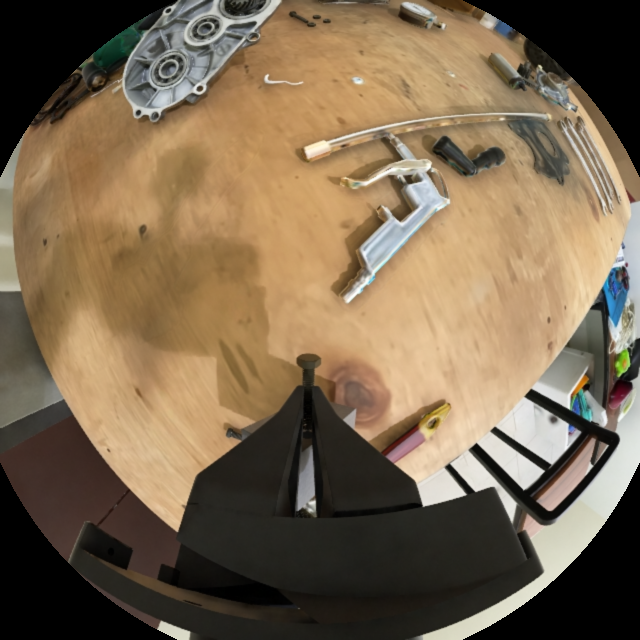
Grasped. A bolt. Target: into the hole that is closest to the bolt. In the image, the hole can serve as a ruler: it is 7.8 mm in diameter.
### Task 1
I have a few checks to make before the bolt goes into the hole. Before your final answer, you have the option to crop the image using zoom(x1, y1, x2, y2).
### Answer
zoom(260, 360, 360, 460)
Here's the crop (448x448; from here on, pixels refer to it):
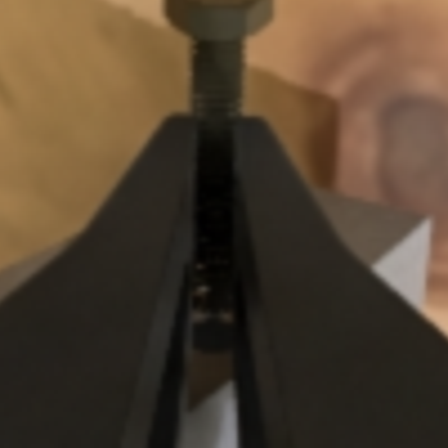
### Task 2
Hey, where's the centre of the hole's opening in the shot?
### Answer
[213, 335]
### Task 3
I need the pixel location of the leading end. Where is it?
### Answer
[213, 304]
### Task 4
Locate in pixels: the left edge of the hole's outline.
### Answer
[179, 334]
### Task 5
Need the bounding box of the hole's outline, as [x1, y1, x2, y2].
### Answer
[180, 319, 246, 353]
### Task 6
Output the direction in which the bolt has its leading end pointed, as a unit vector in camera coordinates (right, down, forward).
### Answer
[-0.04, 0.97, 0.22]
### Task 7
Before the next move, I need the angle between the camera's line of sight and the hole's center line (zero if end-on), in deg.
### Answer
58
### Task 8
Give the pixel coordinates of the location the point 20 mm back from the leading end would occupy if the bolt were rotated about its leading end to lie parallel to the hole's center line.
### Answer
[217, 151]
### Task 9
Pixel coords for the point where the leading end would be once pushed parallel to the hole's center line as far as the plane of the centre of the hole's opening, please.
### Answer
[212, 329]
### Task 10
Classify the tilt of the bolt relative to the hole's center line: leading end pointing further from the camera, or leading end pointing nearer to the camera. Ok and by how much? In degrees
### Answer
9 degrees further
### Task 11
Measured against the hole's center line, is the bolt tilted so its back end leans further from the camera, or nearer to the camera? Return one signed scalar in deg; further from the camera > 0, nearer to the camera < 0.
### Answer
-9
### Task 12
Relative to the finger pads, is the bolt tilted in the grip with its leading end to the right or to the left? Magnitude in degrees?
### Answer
0 degrees
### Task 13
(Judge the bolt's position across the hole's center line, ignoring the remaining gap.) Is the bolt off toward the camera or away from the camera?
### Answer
away from the camera
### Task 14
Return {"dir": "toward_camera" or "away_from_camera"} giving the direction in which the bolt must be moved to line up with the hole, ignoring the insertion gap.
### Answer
{"dir": "toward_camera"}
